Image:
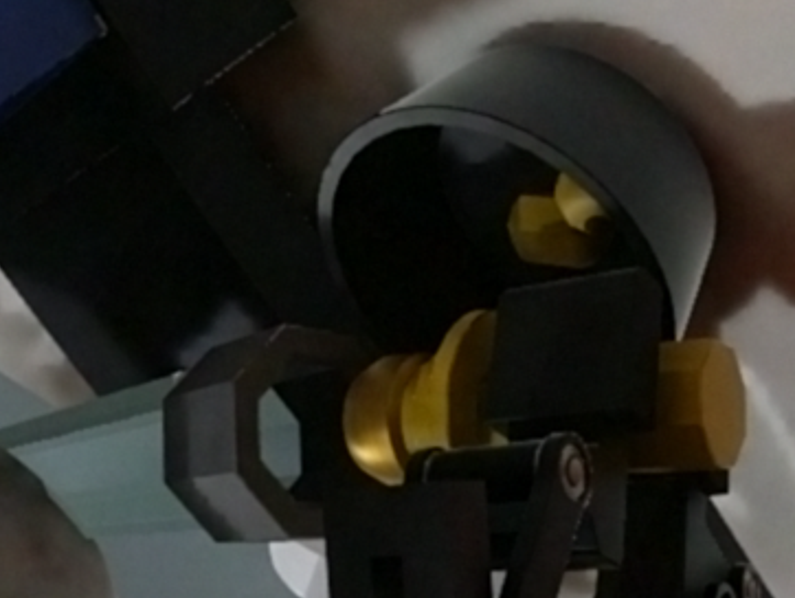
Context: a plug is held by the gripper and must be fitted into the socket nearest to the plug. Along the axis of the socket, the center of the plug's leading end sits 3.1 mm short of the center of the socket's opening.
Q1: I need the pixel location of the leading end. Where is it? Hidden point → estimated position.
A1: [375, 421]
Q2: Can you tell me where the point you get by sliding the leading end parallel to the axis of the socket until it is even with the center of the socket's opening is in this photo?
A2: [361, 424]
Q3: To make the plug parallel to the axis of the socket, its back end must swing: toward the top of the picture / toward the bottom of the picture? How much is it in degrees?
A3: 6.4 degrees up
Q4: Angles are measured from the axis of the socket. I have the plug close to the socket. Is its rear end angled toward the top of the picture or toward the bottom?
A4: Bottom
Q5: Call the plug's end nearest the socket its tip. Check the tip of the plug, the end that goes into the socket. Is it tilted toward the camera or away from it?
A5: Toward the camera
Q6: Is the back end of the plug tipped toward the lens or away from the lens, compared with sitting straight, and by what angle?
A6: Away from the lens, 11.5°
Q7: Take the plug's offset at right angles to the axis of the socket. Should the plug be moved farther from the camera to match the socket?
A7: No
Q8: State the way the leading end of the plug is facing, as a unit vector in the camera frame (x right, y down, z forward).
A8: [-0.91, 0.09, 0.40]
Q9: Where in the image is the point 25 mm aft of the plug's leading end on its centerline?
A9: [528, 415]
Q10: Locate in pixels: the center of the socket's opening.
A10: [321, 431]
